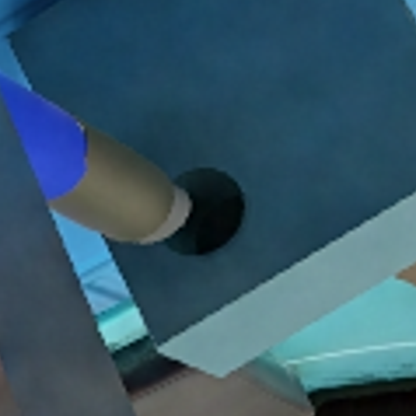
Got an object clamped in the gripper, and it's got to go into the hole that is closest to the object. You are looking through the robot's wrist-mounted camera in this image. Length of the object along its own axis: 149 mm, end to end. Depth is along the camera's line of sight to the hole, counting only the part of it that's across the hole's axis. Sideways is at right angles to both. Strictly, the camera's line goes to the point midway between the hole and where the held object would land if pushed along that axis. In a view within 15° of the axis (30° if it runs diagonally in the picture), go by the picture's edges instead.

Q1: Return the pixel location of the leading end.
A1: [154, 213]
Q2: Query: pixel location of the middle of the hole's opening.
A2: [198, 211]
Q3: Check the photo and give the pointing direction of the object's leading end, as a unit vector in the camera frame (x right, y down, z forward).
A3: [0.37, 0.22, 0.90]
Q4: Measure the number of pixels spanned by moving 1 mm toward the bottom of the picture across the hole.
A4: 9.1
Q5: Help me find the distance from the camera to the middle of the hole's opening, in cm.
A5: 21.3 cm
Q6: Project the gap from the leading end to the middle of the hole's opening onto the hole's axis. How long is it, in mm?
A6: 9.6 mm
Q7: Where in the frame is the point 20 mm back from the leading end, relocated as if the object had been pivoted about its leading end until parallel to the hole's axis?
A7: [76, 168]
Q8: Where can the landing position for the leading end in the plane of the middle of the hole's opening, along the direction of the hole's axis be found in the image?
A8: [187, 233]
